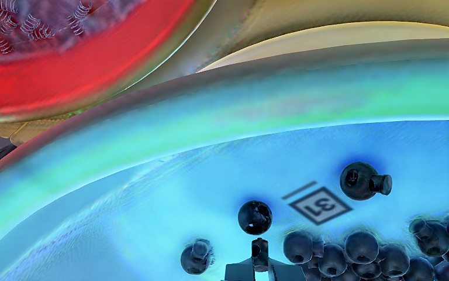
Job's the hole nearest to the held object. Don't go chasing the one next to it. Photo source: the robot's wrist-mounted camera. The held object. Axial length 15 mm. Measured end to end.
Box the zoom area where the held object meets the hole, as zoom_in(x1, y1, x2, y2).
zoom_in(200, 181, 300, 281)
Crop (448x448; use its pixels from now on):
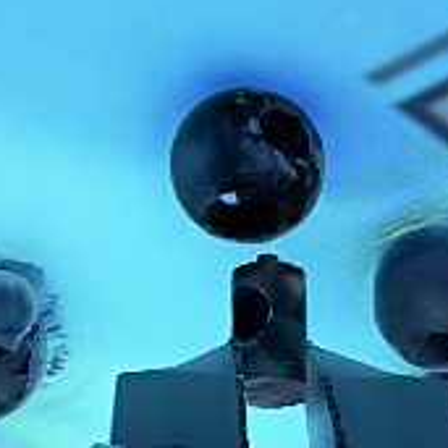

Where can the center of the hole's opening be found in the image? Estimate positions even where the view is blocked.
x=245, y=215

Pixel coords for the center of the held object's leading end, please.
x=267, y=257

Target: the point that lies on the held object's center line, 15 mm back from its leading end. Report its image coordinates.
x=270, y=389

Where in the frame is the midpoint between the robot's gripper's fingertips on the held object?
x=268, y=356

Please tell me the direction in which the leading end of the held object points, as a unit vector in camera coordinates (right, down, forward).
[0.03, -0.81, 0.58]

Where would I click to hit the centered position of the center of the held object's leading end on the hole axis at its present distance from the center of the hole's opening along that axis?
x=243, y=272

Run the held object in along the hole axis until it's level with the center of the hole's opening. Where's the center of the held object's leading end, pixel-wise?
x=269, y=200

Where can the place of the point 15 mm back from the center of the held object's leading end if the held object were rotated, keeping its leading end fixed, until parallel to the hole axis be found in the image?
x=265, y=379

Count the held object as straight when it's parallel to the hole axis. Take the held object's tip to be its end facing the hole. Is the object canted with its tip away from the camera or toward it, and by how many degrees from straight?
Tip toward the camera, 9°

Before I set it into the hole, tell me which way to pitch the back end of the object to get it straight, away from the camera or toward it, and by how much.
Toward the camera by 9°

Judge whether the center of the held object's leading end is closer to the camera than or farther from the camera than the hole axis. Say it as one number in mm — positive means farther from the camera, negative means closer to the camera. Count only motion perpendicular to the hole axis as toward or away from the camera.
-3.2

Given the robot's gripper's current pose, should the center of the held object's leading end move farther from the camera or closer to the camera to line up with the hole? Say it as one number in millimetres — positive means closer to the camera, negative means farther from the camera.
-3.2

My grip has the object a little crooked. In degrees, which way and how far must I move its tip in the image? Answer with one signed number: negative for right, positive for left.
-2°
